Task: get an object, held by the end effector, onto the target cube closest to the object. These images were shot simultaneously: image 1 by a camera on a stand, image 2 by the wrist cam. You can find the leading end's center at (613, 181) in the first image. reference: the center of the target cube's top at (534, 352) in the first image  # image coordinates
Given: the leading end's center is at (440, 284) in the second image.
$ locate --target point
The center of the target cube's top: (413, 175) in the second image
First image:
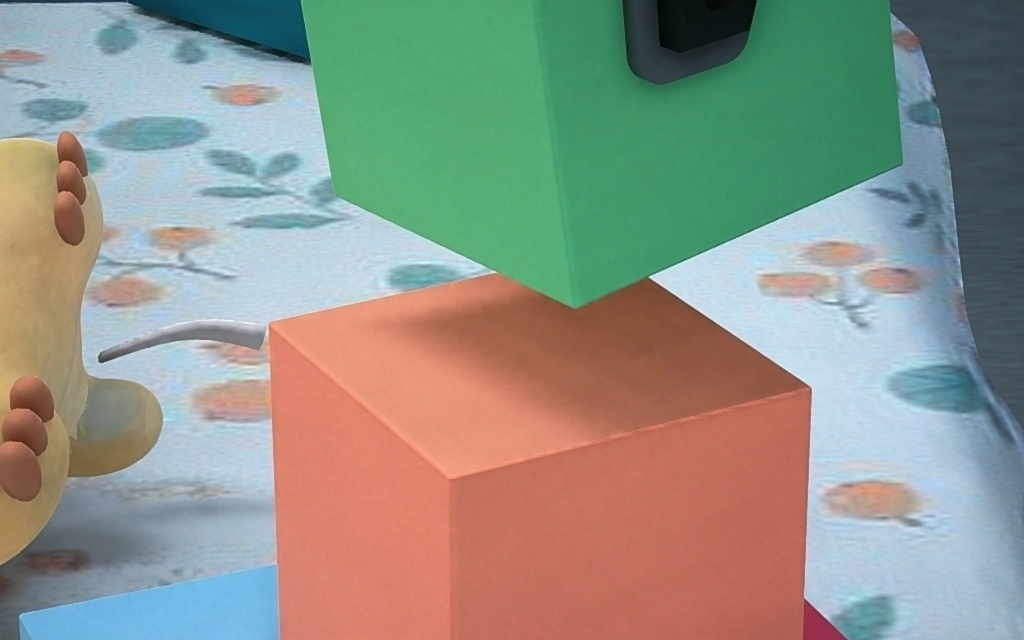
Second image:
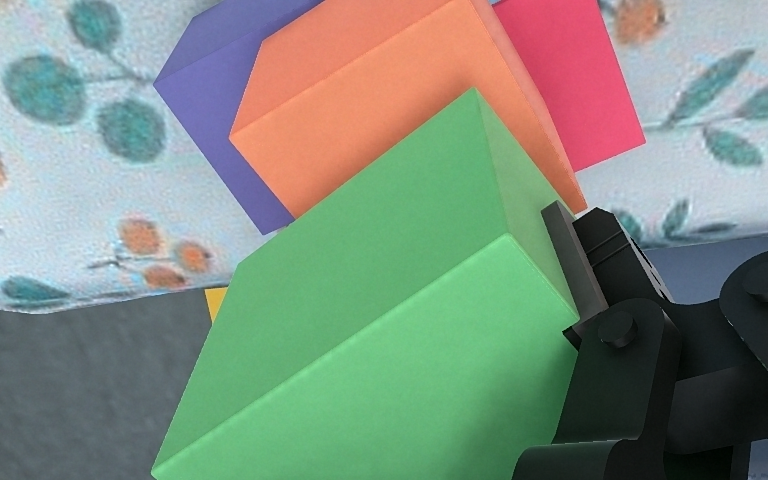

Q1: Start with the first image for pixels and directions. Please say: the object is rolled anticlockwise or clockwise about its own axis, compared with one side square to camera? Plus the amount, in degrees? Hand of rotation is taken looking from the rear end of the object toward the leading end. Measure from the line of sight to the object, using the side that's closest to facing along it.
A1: Anticlockwise, 34.4 degrees

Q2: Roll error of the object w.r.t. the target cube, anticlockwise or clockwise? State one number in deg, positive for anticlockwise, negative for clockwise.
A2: 7.1

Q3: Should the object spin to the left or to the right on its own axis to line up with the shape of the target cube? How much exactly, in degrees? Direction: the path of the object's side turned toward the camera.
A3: Left, 7.1 degrees

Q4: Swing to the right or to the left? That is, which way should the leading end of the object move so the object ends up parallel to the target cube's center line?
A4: Left

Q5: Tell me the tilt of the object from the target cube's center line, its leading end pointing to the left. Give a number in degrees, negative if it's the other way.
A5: -7.6

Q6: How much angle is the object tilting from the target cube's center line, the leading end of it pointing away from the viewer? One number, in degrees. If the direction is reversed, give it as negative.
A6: 1.8

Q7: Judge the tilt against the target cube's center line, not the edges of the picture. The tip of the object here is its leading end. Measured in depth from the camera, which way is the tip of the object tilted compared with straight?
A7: Away from the camera

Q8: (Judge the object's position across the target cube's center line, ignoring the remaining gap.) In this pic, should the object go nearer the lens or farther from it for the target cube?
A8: Nearer

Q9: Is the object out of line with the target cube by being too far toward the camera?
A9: No

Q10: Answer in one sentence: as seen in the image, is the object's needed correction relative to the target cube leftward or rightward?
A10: Its needed correction is leftward.
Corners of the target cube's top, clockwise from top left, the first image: (264, 319), (607, 245), (816, 387), (448, 477)
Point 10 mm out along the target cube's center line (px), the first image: (534, 299)
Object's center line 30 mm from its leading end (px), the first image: (592, 17)
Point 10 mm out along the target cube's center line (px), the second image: (414, 194)
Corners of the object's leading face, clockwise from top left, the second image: (236, 264), (473, 84), (643, 304), (414, 440)
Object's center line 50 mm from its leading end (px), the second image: (448, 420)
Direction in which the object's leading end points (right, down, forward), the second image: [0.04, -0.46, 0.89]
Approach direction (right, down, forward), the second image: [0.00, -0.57, 0.82]
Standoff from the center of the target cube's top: 30.0 mm
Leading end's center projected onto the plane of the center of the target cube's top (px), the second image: (434, 217)
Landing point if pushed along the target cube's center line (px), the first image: (611, 340)

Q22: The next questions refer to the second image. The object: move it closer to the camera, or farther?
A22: Closer

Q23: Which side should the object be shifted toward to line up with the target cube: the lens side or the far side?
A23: the lens side

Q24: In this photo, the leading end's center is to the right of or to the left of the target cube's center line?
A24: Right

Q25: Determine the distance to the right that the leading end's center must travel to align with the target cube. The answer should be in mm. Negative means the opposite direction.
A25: -4.6
